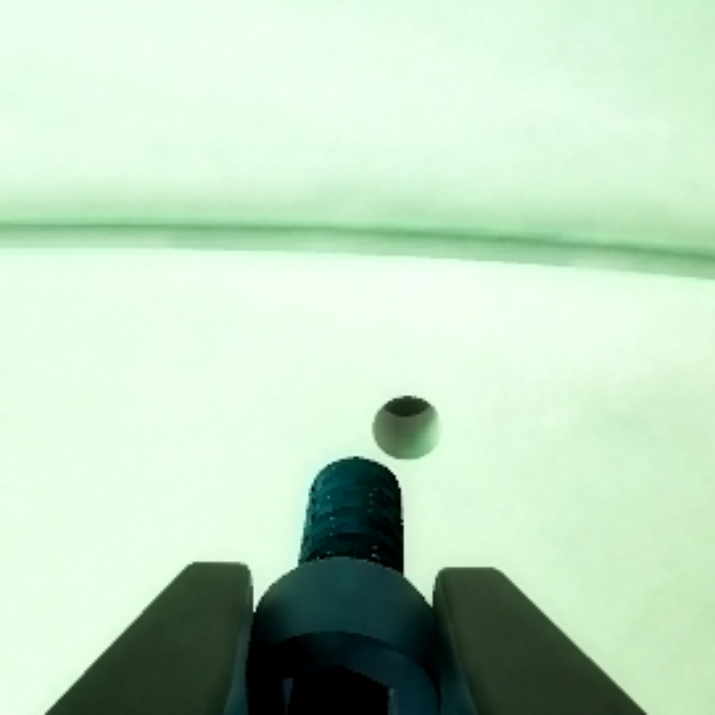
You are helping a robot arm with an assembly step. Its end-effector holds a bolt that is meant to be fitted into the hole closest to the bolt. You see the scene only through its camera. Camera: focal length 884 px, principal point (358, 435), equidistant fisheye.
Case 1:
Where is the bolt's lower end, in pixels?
(355, 494)
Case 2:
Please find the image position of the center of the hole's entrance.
(407, 428)
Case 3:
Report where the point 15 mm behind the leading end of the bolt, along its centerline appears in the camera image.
(346, 591)
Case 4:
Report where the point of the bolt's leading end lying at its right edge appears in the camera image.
(402, 494)
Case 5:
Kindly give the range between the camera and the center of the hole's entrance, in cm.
11.5 cm
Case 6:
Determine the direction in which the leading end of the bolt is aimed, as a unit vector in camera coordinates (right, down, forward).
[0.04, -0.43, 0.90]
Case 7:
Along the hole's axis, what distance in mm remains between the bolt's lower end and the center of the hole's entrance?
35.0 mm
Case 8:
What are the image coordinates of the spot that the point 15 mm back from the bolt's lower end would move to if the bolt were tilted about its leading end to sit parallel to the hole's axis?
(349, 591)
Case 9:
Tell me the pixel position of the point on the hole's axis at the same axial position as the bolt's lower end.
(415, 583)
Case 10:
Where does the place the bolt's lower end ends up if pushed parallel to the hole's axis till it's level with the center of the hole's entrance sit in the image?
(364, 359)
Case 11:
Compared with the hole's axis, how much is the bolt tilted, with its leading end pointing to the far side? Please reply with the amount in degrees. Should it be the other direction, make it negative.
-0.2
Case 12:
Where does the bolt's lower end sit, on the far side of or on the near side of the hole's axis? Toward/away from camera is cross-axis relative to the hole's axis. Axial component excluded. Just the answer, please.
near side
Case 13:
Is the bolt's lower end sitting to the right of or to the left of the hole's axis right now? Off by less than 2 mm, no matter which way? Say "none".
left
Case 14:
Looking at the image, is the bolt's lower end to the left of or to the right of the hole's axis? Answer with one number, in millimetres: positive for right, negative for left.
-5.5
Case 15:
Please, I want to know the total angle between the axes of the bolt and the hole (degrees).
0.9
